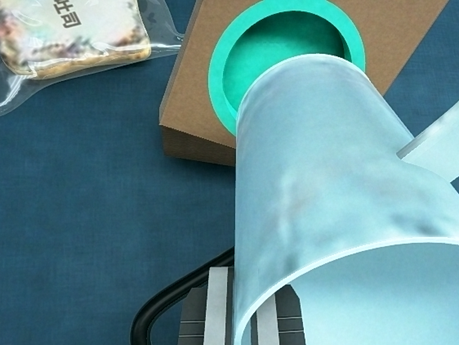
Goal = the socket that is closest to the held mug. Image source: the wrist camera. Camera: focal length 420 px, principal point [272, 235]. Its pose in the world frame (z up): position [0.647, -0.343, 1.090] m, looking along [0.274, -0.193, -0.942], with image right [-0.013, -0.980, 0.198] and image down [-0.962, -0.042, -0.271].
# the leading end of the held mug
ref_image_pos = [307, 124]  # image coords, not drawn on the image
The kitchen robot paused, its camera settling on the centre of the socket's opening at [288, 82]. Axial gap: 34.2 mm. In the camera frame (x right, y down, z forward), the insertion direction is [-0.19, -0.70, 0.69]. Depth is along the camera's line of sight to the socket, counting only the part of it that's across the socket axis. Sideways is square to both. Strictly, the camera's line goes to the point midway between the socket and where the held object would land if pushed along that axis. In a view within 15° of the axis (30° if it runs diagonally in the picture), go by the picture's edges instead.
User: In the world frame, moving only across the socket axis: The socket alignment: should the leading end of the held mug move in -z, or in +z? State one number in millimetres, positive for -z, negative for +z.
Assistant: -3
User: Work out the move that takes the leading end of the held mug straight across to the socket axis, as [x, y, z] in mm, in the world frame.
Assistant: [1.5, 1.7, 2.9]
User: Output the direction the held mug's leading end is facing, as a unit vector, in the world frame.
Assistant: [0.88, 0.01, -0.47]
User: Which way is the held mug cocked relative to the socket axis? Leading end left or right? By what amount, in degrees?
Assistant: right, 4°
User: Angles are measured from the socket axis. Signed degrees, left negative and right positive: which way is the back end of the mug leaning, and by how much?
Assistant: -4°
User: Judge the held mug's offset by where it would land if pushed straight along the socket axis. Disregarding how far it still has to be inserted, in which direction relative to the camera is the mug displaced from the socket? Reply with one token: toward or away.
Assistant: away
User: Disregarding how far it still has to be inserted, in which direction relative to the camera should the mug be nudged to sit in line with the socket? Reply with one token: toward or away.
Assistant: toward
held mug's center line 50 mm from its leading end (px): [331, 199]
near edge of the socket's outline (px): [259, 20]
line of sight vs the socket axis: 28°
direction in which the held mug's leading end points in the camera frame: [-0.12, -0.72, 0.68]
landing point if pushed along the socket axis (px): [290, 88]
